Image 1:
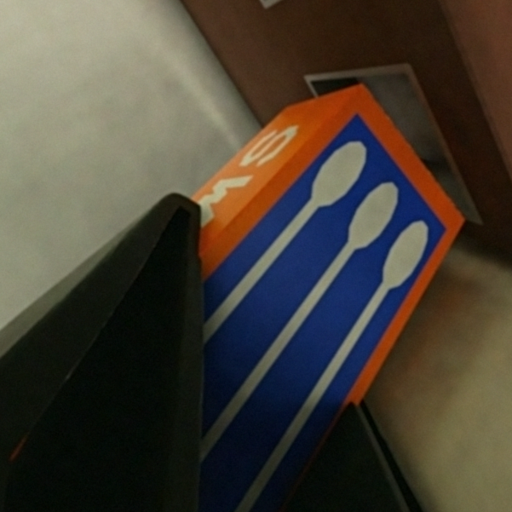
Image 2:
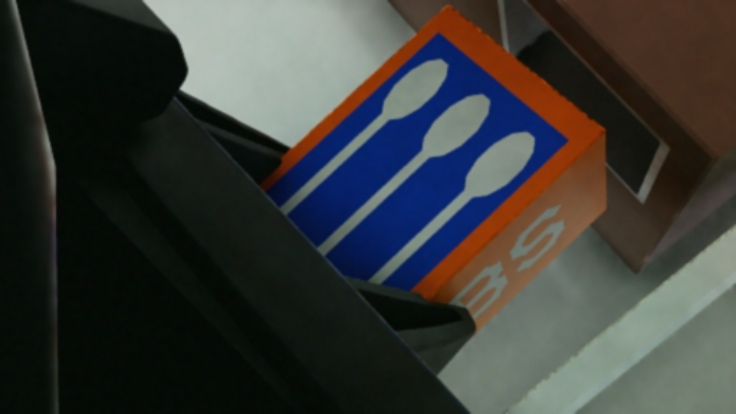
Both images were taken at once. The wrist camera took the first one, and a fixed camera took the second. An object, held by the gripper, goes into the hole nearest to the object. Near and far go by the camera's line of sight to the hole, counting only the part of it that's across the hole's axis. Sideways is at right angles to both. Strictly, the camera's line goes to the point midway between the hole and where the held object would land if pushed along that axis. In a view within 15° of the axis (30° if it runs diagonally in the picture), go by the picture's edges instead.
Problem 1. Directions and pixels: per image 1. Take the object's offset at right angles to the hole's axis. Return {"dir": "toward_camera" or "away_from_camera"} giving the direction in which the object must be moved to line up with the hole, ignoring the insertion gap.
{"dir": "away_from_camera"}
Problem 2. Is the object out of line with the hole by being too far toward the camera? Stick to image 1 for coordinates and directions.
Yes
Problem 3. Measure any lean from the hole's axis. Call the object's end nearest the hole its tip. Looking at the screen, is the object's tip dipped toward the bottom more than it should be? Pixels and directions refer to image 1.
No
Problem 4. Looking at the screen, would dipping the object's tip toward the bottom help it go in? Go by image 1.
Yes
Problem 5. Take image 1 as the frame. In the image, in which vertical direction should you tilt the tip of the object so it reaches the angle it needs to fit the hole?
Down
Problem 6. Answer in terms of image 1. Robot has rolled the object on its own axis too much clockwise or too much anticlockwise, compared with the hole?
anticlockwise
